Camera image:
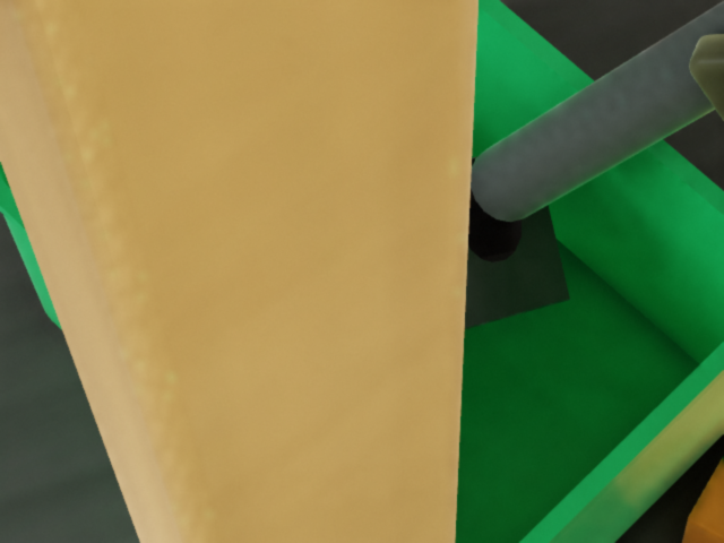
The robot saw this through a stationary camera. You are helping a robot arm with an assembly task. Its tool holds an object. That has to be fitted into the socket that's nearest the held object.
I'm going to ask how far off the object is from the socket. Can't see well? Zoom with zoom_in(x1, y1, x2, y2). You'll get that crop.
zoom_in(300, 70, 690, 460)
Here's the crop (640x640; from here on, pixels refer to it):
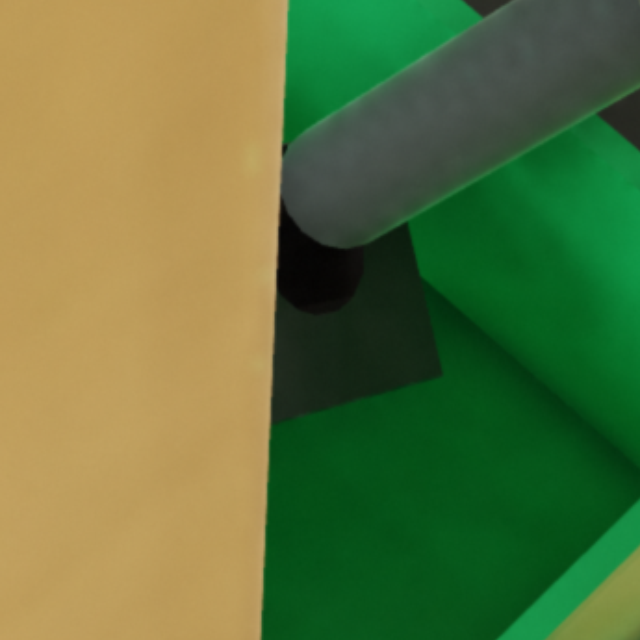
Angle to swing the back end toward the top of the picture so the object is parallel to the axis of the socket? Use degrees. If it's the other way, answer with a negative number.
-10
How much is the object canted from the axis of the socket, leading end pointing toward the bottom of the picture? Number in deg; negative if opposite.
10
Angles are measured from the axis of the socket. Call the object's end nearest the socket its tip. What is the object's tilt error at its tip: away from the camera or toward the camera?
The tip is off by 9° away from the camera.
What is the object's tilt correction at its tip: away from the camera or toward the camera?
The tip needs 9° toward the camera.
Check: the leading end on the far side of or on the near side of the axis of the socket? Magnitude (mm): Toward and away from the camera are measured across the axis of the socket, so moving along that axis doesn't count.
0.8 mm to the near side
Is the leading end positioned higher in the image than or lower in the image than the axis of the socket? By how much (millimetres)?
6.4 mm higher
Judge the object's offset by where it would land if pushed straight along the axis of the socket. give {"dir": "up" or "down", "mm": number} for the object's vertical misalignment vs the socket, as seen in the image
{"dir": "up", "mm": 6.4}
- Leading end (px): (329, 191)
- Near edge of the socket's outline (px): (263, 258)
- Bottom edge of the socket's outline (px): (328, 314)
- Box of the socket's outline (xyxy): [261, 178, 364, 315]
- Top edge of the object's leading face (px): (309, 131)
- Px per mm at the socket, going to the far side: 5.9
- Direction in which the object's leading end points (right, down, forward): [-0.46, 0.27, 0.85]
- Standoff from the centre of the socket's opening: 5.8 mm
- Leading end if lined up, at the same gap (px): (344, 240)
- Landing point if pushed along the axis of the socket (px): (297, 198)
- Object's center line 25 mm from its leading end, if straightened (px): (468, 159)
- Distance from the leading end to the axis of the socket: 6.4 mm
